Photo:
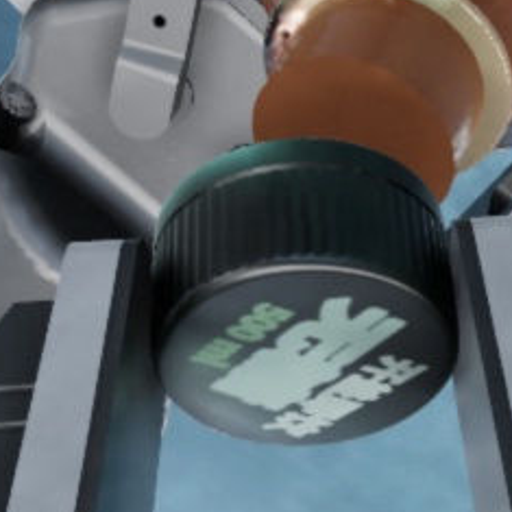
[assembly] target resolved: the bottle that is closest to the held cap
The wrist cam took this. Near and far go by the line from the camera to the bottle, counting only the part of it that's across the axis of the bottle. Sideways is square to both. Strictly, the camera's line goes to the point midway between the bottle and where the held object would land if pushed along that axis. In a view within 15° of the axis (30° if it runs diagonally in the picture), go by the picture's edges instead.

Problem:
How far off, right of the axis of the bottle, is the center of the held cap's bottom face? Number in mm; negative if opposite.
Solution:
0.3
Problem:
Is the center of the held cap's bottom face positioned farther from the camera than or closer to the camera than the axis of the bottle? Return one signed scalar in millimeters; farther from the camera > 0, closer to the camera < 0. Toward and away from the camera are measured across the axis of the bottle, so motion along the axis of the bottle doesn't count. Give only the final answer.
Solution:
0.2
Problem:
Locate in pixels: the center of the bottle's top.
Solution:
(350, 147)
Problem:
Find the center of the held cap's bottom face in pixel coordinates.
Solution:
(301, 239)
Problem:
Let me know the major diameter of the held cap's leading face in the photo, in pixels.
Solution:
290
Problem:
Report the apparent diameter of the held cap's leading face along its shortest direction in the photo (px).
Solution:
192
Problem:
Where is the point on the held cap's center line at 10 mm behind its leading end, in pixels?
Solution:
(303, 314)
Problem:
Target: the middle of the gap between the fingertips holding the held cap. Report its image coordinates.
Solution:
(304, 340)
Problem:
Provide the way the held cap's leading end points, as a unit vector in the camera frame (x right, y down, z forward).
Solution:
[-0.09, -0.66, 0.75]
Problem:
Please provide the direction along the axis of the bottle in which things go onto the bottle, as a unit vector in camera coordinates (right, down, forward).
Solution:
[0.28, -0.54, 0.79]
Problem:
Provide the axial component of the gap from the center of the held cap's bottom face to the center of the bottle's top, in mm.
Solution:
16.5
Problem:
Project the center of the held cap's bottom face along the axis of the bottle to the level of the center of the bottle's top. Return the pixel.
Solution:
(352, 149)
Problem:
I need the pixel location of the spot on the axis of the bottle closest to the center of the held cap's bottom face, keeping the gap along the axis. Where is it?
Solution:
(299, 237)
